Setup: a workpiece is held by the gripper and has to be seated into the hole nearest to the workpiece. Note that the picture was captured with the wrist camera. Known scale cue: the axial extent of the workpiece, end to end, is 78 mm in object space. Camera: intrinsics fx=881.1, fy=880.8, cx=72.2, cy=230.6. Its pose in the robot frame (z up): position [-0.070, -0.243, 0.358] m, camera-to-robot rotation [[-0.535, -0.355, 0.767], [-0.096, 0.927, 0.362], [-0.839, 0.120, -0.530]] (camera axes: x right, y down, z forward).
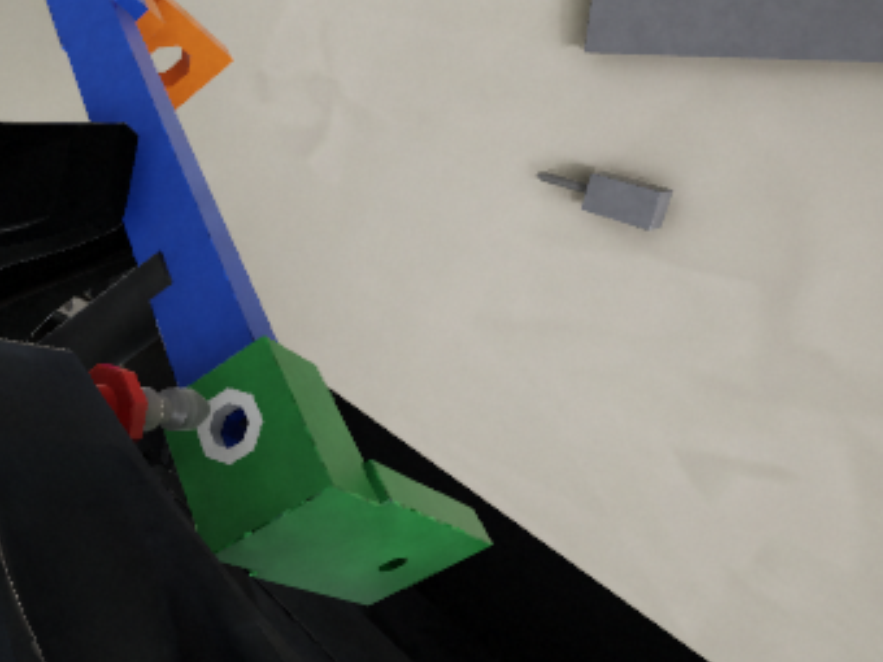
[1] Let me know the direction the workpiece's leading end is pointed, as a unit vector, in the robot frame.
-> [0.08, 0.30, -0.95]
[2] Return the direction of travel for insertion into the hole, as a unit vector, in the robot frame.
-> [0.00, 0.53, -0.85]
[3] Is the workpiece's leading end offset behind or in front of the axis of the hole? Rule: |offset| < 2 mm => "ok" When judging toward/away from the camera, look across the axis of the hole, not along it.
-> ok
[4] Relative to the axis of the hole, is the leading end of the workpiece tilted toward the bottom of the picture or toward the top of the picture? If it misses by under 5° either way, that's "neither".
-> Up
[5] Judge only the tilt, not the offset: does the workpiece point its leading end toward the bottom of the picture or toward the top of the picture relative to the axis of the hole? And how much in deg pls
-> 14.6° up
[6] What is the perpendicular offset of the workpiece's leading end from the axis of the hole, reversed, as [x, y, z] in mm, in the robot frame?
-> [-0.3, 0.5, 0.3]
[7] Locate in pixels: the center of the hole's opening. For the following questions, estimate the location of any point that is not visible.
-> (229, 425)
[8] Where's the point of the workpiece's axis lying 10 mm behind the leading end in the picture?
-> (158, 409)
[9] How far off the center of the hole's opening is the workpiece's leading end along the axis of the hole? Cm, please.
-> 0.72 cm
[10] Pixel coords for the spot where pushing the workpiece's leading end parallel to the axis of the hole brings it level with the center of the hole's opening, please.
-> (229, 421)
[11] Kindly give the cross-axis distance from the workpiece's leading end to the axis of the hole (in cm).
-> 0.07
